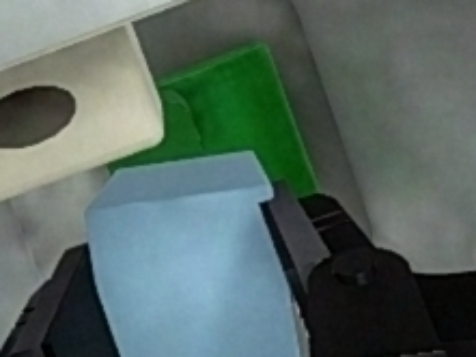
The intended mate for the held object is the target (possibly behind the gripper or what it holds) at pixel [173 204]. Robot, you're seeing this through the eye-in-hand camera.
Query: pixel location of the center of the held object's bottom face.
(194, 226)

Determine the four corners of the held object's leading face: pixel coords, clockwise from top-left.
(115, 168), (253, 149), (275, 286), (137, 301)

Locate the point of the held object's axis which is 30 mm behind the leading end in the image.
(191, 274)

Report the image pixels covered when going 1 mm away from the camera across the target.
3.3

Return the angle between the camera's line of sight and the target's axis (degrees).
20°

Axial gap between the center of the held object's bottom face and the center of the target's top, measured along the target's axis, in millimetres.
17 mm

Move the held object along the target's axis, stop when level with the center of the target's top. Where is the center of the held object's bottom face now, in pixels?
(190, 202)

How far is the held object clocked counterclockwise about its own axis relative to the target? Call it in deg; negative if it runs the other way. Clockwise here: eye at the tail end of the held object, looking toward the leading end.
-11

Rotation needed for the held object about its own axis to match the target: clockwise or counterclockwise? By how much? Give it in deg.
counterclockwise, 11°

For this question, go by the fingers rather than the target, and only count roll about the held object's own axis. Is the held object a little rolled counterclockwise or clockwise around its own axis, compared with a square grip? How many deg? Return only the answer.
clockwise, 11°

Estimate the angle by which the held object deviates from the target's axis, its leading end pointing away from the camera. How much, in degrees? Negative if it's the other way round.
5

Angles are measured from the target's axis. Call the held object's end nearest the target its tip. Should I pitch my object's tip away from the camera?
No.

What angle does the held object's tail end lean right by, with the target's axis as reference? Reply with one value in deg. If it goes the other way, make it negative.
-5
